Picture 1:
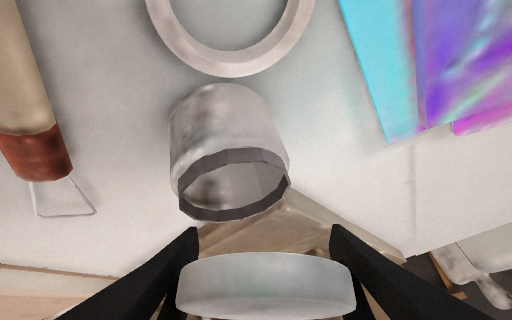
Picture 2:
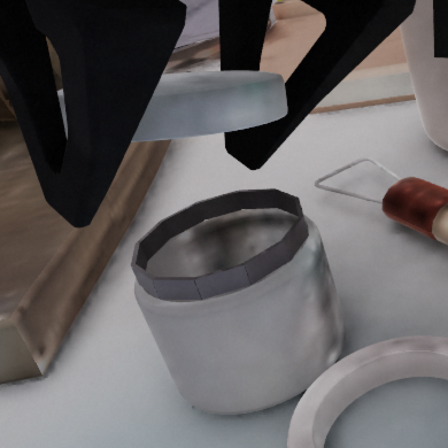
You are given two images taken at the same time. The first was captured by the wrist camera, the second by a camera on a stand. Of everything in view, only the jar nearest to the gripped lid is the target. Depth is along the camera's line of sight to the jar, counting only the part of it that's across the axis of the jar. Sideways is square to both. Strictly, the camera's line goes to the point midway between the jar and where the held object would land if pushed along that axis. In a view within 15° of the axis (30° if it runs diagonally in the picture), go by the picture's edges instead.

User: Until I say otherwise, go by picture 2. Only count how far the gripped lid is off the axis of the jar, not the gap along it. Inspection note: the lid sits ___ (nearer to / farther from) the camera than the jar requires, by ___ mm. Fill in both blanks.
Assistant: Nearer to, 6 mm
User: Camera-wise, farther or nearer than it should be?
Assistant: Nearer
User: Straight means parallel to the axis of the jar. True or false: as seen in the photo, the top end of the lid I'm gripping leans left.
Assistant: False
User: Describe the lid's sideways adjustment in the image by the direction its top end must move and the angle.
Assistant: Left, 11°
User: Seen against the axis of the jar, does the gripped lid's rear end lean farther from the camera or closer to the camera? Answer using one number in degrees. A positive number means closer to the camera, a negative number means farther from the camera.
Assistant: -8
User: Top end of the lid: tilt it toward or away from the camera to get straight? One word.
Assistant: toward
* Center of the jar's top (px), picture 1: [236, 196]
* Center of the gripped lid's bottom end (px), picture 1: [264, 278]
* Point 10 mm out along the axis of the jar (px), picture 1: [240, 215]
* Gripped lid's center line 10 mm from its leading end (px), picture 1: [264, 309]
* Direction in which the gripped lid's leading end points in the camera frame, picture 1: [0.01, -0.79, 0.61]
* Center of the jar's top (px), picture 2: [218, 230]
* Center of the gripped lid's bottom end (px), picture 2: [178, 120]
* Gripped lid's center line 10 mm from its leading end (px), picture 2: [172, 84]
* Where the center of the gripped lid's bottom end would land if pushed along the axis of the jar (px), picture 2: [221, 238]
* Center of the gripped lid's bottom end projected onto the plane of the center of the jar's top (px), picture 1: [243, 189]
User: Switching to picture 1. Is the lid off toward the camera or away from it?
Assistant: toward
